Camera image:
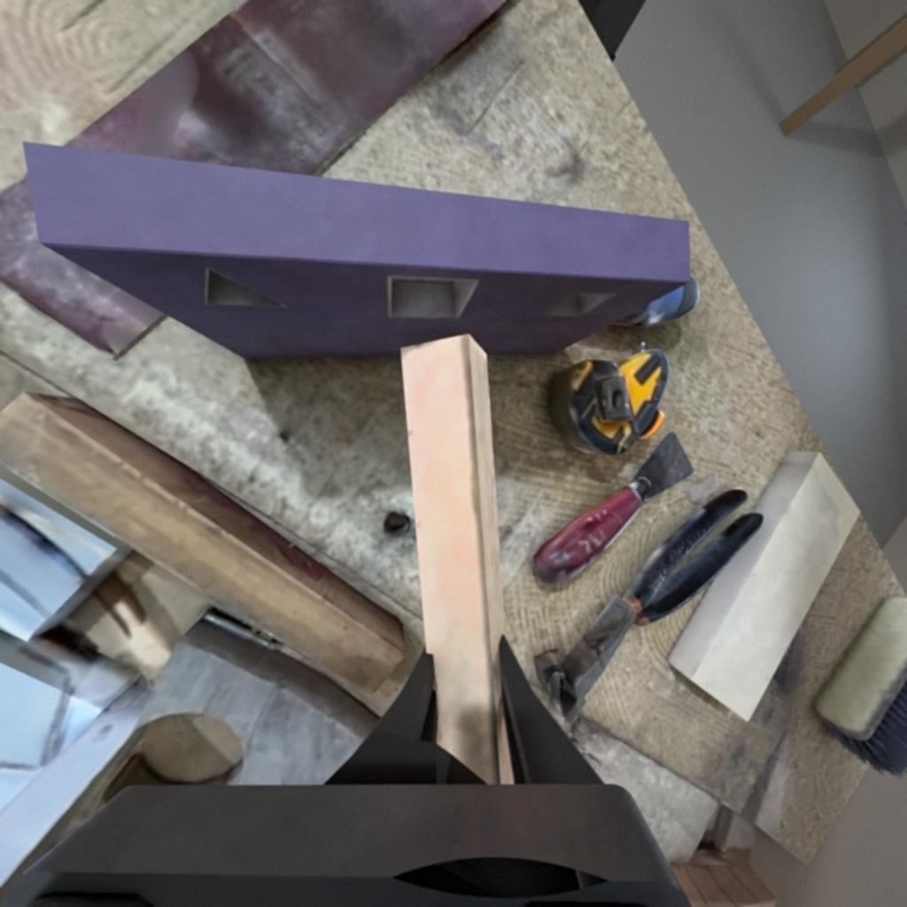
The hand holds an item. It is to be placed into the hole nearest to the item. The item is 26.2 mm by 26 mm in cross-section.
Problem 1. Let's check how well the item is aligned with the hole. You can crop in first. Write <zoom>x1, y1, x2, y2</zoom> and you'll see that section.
<zoom>200, 130, 650, 580</zoom>
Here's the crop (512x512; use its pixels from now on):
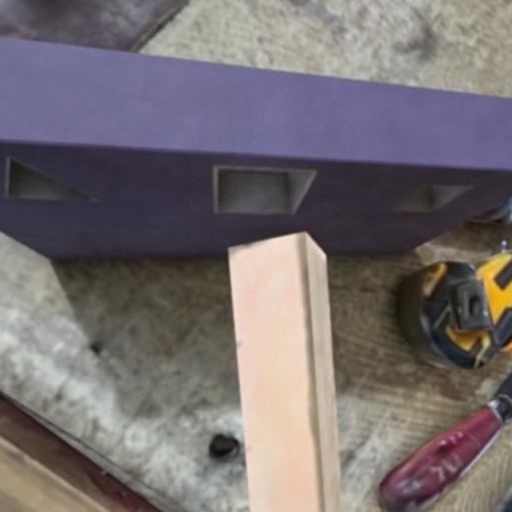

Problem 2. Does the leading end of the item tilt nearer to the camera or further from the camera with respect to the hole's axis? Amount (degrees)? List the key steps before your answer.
If it were straight, the item would be seen about 73° from end-on
It's seen about 73° from end-on
Its rear end leans 73 - 73 = 0°
Final answer: 0 deg

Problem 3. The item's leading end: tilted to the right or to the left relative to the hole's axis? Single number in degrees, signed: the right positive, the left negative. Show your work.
Leading end at (280, 251)
50 mm back along its center line: (291, 394)
If it were straight, that would be at (291, 394)
The difference has a component of 0.4 px to the left
At about 2.81 px/mm, that's 0.4 / 2.81 = 0.1 mm
Its rear end leans asin(0.1 / 50) = 0° that way
Final answer: 0

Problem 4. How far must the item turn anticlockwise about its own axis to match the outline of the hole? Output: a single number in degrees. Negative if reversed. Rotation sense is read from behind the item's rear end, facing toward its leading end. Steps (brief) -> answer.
Across its leading end, its midline runs from (246, 258) to (316, 244)
Matched to the hole, that would run from (242, 251) to (316, 251)
So it's rolled about 32° anticlockwise
Final answer: -32

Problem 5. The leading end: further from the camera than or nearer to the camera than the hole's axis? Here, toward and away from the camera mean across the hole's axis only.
Nearer

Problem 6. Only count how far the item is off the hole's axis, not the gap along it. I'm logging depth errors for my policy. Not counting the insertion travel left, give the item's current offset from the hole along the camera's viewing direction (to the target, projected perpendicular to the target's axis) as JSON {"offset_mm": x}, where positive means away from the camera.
{"offset_mm": -10.0}

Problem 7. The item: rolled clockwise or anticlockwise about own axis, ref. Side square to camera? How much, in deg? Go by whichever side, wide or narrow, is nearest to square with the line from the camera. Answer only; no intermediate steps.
20 deg anticlockwise
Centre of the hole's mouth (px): (260, 194)
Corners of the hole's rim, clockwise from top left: (217, 168), (312, 172), (291, 213), (217, 212)
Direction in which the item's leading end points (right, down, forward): [-0.08, -1.00, -0.06]
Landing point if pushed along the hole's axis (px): (274, 178)
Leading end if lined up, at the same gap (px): (265, 261)
